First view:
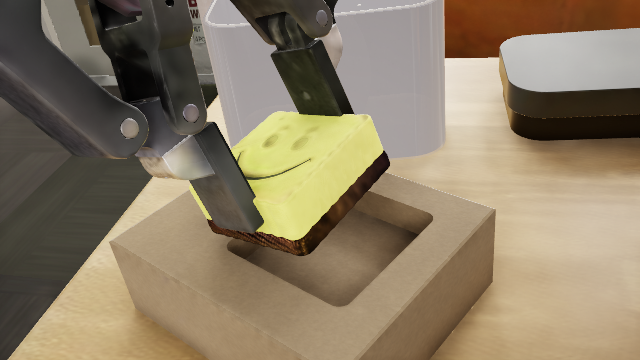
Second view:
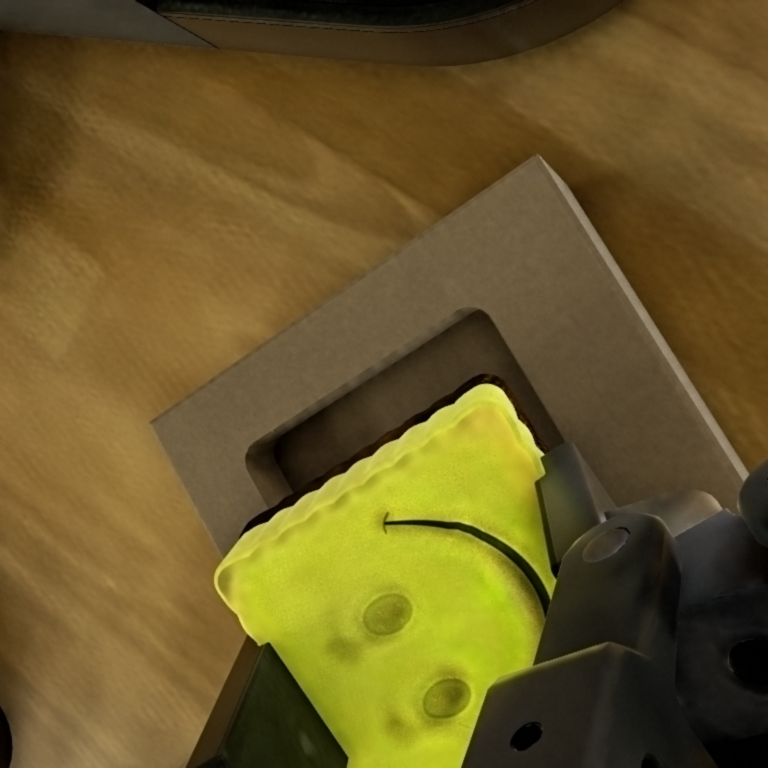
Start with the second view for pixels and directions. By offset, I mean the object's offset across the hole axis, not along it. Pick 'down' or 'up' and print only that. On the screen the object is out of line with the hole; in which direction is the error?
down

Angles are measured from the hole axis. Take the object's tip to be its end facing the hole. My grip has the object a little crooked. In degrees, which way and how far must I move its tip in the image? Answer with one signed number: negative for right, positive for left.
-13°

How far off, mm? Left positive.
-7.2 mm

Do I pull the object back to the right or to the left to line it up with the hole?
left

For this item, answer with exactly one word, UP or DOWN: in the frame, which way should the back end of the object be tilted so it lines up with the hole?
UP

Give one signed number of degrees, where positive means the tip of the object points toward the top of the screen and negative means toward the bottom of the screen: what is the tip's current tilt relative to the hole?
6

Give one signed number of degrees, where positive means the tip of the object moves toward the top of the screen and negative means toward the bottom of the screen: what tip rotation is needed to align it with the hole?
-6
